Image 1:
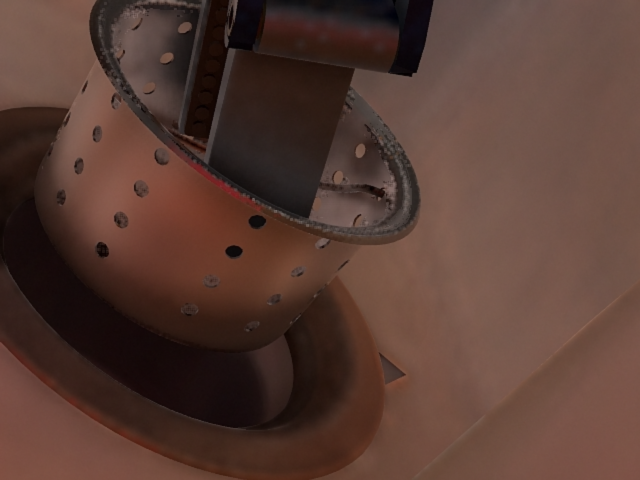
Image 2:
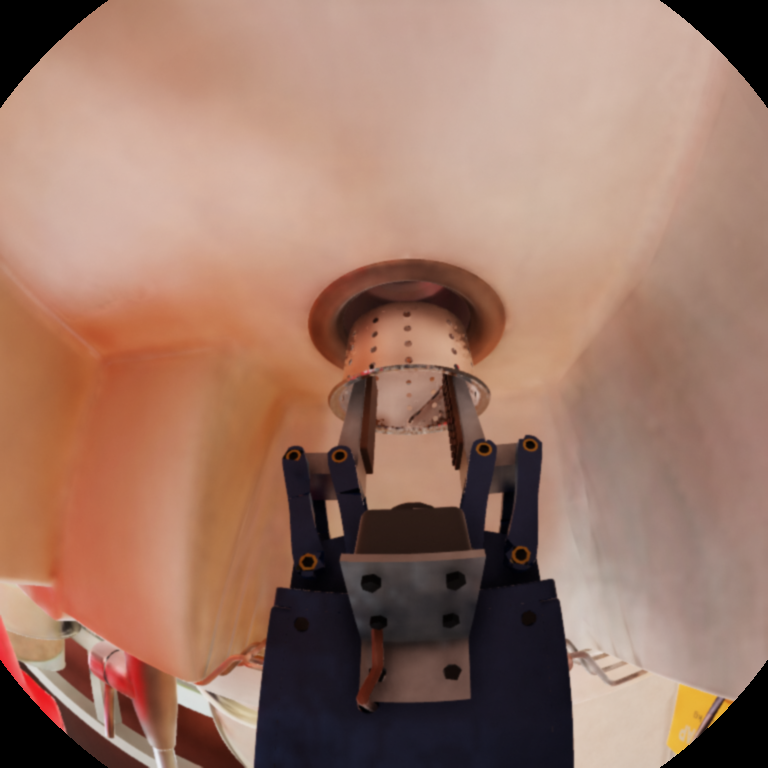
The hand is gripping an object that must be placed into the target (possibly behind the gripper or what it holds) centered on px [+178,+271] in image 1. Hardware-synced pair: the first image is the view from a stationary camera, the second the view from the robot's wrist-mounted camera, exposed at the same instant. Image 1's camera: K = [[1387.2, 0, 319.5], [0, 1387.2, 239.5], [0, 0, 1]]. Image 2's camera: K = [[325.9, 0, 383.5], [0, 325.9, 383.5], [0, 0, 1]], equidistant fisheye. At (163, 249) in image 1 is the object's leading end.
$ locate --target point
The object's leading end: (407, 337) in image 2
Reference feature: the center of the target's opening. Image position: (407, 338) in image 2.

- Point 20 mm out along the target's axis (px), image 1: (224, 207)
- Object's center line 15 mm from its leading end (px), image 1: (198, 200)
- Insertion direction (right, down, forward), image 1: [-0.54, 0.71, 0.45]
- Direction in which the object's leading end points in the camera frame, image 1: [-0.54, 0.71, 0.45]
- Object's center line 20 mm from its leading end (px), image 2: (408, 369)
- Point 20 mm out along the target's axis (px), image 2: (408, 368)
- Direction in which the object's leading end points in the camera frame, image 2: [0.01, -0.88, 0.47]
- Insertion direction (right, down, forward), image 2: [0.01, -0.88, 0.47]
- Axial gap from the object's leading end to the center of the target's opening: 3.8 mm
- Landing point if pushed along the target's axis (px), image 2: (407, 332)
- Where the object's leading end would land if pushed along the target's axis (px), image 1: (154, 261)

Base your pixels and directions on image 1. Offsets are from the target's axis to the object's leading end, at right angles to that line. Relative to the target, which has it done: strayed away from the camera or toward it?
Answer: toward

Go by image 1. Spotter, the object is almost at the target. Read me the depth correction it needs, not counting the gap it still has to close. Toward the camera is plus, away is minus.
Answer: -2.1 mm

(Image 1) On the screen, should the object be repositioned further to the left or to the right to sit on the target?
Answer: It should be repositioned further to the right.

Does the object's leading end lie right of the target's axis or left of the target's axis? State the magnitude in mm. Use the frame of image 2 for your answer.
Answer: 0.0 mm
